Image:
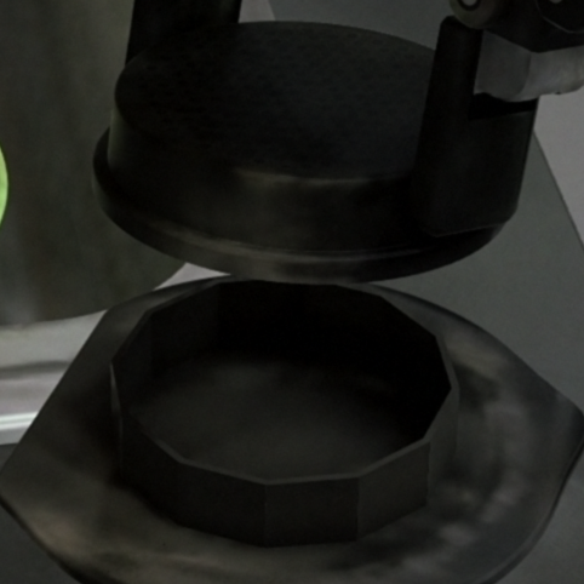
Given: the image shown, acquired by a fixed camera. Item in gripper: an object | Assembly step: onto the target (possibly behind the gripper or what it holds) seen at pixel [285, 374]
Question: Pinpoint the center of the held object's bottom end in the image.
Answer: (302, 189)

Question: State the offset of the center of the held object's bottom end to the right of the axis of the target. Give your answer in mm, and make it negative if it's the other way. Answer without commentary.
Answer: +2.1

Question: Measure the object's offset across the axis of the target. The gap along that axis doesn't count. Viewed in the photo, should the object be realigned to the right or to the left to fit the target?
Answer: Left

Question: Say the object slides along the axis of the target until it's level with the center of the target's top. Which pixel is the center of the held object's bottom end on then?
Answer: (296, 364)

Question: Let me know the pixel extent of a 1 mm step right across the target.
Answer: 5.5

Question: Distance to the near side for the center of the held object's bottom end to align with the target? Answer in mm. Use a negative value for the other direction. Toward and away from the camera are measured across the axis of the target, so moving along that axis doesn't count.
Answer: +3.3

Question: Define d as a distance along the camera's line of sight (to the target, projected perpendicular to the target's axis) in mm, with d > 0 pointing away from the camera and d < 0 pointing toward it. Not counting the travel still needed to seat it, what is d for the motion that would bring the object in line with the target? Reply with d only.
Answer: -3.3

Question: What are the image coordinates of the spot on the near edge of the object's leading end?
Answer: (300, 288)

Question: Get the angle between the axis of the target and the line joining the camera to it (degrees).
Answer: 52

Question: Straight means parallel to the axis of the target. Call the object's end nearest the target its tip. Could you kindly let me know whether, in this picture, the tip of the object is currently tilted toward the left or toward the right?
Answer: The tip is tilted toward the left.

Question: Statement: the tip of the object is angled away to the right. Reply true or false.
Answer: false

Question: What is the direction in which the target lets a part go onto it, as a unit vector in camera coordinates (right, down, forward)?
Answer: [-0.03, 0.82, 0.58]

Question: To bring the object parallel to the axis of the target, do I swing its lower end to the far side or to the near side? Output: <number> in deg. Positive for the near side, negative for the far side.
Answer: -9

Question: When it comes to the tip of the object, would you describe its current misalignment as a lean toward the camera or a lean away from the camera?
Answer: Toward

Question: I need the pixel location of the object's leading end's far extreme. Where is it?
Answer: (303, 100)
